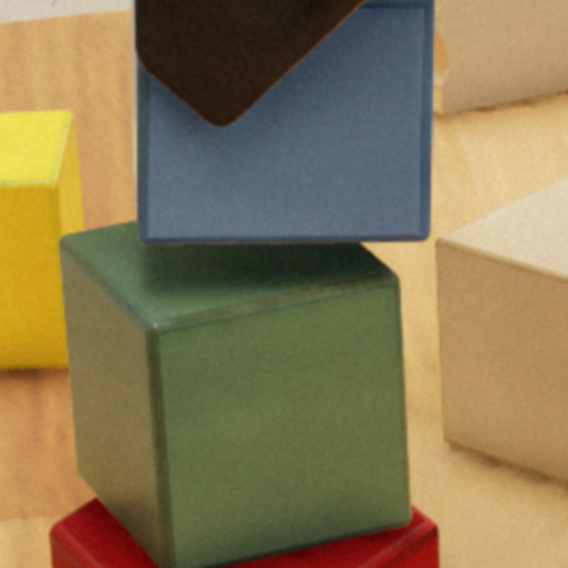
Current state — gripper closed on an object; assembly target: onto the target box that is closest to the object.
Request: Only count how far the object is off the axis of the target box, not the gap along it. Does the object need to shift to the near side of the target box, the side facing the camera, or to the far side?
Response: near
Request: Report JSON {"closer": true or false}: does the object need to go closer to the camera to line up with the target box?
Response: {"closer": true}
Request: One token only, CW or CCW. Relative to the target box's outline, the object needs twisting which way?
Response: CCW
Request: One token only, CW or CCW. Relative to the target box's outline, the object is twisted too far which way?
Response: CW
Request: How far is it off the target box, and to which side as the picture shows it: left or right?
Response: 6.0 mm to the right
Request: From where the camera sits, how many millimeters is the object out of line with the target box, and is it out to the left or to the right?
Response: 6.0 mm, to the right
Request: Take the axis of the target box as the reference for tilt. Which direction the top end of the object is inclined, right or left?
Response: It is inclined to the right.
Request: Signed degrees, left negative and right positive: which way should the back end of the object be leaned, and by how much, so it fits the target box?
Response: -3.8°
